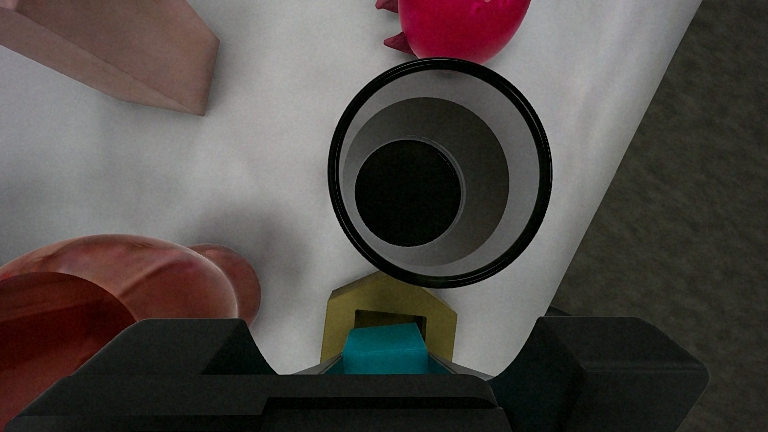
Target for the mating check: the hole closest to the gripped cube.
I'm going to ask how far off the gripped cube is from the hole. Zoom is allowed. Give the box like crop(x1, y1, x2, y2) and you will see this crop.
crop(290, 282, 440, 432)
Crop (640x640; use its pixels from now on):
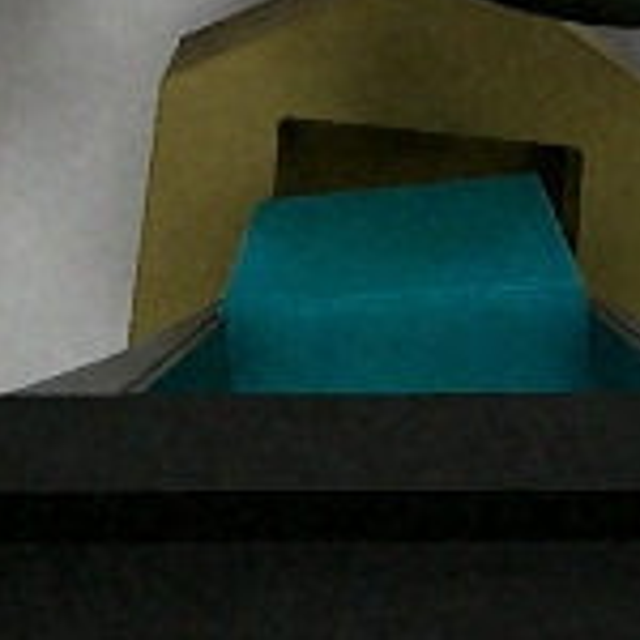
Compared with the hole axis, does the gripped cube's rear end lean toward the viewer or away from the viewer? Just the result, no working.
toward
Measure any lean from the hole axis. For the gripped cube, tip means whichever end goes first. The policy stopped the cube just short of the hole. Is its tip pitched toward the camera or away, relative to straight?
Its tip is pitched away from the camera.
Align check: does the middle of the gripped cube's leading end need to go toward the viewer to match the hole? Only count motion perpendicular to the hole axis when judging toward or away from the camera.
yes
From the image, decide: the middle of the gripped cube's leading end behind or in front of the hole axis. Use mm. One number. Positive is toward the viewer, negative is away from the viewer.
-4.5
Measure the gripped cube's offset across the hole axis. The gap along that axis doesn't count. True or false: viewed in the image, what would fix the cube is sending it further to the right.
True
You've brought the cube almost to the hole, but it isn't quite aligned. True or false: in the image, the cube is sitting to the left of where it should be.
True
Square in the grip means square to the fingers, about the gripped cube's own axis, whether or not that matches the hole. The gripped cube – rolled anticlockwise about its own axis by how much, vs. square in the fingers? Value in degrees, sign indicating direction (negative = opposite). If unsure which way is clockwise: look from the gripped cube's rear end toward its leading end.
5
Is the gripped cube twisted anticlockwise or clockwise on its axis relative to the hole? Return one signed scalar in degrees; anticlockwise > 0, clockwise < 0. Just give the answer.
12
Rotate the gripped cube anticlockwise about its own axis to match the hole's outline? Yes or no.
no
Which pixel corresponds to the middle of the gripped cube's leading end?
x=414, y=316
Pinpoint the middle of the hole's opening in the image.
x=422, y=273
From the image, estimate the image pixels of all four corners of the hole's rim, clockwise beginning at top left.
x=280, y=116, x=596, y=148, x=562, y=428, x=245, y=401
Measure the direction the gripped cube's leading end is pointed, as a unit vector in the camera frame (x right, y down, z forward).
[-0.04, 0.08, 1.00]
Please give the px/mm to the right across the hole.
6.4
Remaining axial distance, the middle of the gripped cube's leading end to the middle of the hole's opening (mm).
3.4 mm
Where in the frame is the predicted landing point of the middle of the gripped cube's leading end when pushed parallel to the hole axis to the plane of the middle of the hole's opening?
x=412, y=304
